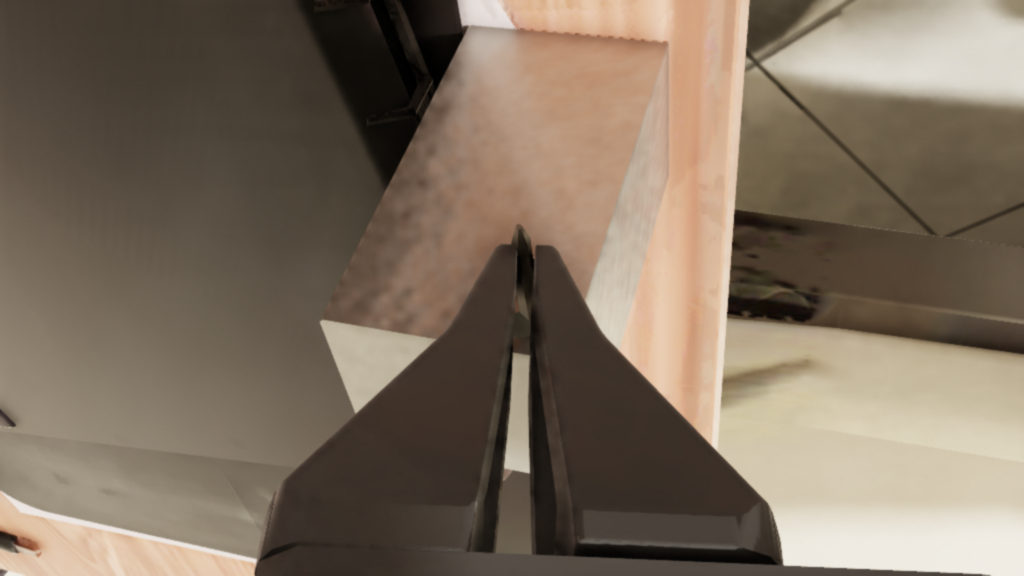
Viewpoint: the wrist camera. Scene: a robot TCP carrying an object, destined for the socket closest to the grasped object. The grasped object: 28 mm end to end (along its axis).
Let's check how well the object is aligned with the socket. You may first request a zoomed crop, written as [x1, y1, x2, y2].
[400, 160, 640, 400]
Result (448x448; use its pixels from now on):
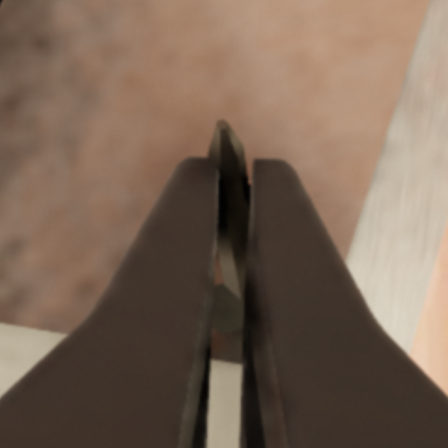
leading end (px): (247,278)
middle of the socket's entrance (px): (231,306)
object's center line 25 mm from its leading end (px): (224,142)
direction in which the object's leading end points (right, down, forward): [0.09, 0.46, 0.88]
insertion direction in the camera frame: [0.11, 0.64, 0.76]
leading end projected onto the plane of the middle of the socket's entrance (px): (249,289)
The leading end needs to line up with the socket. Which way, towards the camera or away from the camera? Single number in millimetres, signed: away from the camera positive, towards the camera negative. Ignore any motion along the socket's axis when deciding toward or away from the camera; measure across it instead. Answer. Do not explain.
-1.7
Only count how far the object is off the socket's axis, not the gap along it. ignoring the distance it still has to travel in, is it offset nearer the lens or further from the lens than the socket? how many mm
further from the lens, 1.7 mm
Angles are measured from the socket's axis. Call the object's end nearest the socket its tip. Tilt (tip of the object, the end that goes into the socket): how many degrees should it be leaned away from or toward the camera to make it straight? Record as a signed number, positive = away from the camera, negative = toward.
-13°
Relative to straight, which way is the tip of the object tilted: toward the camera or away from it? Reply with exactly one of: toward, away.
away
